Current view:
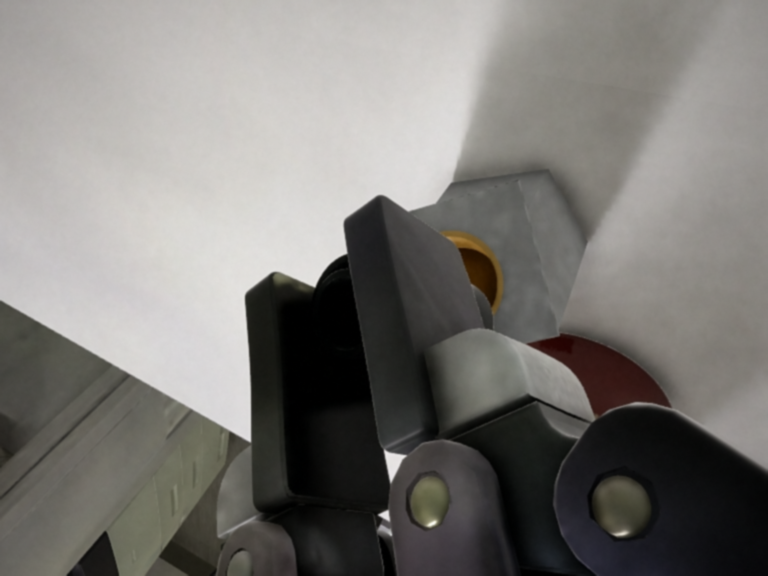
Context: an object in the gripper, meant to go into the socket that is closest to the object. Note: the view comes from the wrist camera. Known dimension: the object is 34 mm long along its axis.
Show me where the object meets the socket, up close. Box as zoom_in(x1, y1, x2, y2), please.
zoom_in(320, 170, 610, 460)
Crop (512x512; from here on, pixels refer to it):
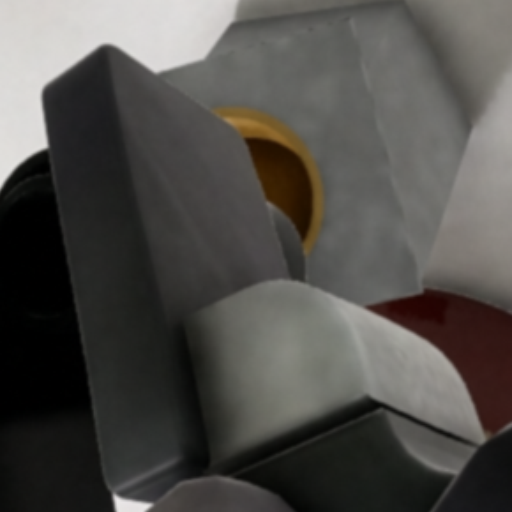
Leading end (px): [243, 270]
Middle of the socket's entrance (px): [230, 200]
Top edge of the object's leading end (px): [244, 195]
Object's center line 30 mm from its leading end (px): [68, 254]
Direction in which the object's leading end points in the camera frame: [0.62, 0.09, 0.78]

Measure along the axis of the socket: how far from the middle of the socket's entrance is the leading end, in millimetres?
Hard to tell when looking along the axis: roughly 14 to 29 mm. A look from the side would settle it.
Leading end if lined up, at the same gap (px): [201, 186]
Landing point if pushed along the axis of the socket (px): [266, 272]

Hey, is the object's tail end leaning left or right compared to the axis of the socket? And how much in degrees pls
Left, 23 degrees

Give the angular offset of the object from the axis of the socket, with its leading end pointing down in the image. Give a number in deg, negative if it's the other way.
2

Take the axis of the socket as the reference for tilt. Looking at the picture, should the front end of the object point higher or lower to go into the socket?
higher

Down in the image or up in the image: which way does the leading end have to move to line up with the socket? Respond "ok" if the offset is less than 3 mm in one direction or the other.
Up

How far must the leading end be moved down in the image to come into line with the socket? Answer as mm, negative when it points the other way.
-9.5
